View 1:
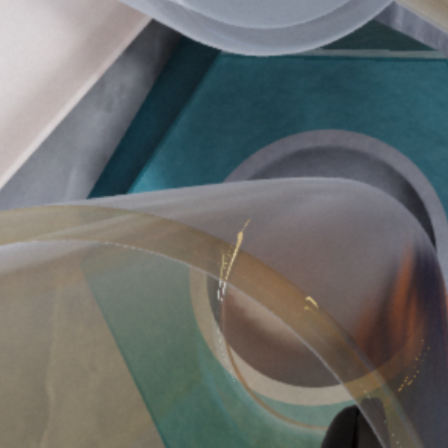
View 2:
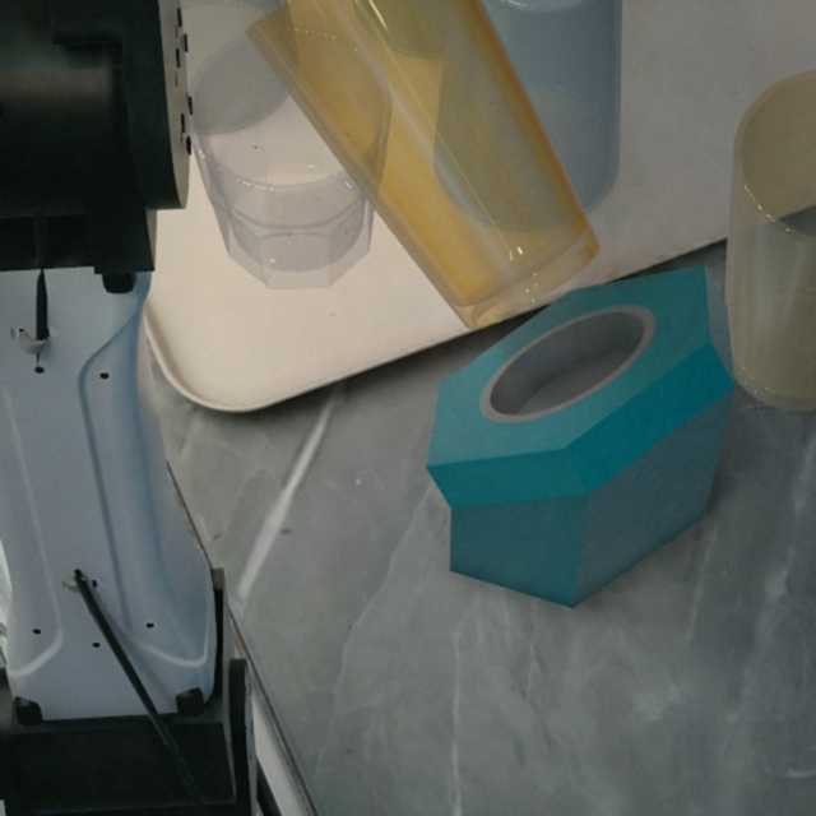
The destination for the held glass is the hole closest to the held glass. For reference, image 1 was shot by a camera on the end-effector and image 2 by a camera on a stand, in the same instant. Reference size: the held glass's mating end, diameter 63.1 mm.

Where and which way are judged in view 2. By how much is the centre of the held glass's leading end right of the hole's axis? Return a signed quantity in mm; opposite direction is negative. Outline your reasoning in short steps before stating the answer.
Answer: Leading end at (535, 289), hole at (566, 362)
Gap along the axis ≈ 32.8 mm
Pushed straight in, it lands at (574, 358)
Its miss has a component of 8.7 px right
Scale that way ≈ 2.6 px/mm
Offset = 8.7 / 2.6 = 3.3 mm
=> +3.3

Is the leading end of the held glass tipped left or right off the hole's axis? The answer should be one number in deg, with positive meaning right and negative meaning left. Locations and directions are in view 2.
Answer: +2

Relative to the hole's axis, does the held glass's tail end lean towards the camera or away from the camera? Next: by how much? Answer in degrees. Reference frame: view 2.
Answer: away, 13°
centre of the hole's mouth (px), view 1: (323, 264)
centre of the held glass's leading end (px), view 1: (329, 303)
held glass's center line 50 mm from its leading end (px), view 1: (276, 373)
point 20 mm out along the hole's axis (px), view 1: (320, 291)
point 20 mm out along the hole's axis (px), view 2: (542, 320)
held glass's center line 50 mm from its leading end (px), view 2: (465, 177)
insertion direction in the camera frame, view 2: [0.48, 0.80, 0.37]
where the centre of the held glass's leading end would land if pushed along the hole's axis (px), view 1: (333, 256)
